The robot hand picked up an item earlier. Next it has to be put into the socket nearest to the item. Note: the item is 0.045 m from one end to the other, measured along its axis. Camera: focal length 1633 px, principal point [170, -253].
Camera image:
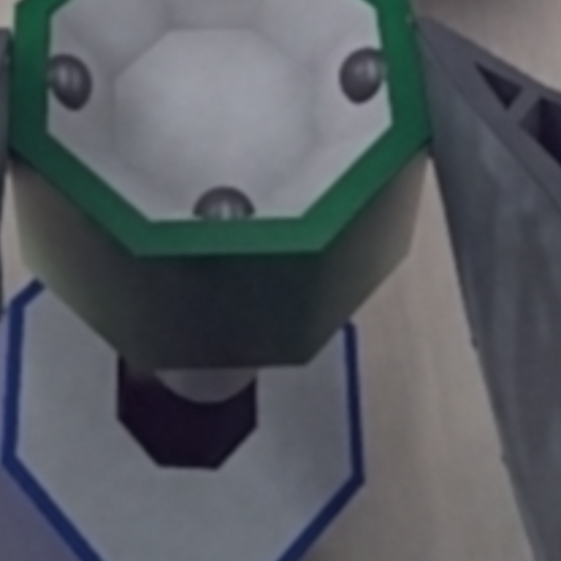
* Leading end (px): [205, 351]
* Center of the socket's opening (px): [187, 391]
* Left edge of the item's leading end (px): [148, 354]
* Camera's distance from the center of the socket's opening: 17.2 cm
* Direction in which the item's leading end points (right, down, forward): [0.00, 0.72, 0.69]

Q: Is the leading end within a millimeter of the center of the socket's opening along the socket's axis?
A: No
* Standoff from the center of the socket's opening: 12.3 mm
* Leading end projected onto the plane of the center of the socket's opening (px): [172, 383]
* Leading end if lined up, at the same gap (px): [220, 359]

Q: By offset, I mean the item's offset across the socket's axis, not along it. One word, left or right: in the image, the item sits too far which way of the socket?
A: left

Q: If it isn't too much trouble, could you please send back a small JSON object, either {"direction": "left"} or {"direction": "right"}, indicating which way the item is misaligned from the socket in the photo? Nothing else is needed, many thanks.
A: {"direction": "left"}

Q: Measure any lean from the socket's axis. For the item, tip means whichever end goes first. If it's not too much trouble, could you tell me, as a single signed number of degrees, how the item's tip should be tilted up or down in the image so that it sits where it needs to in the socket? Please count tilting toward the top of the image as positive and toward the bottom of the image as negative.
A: +12°

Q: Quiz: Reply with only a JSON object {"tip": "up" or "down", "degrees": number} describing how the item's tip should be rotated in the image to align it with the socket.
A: {"tip": "up", "degrees": 12}

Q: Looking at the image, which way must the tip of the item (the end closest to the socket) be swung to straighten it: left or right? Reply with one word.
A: left

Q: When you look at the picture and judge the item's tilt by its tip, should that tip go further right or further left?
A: The tip should go further left.

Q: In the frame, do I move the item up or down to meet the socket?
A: down
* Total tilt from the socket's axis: 18 degrees
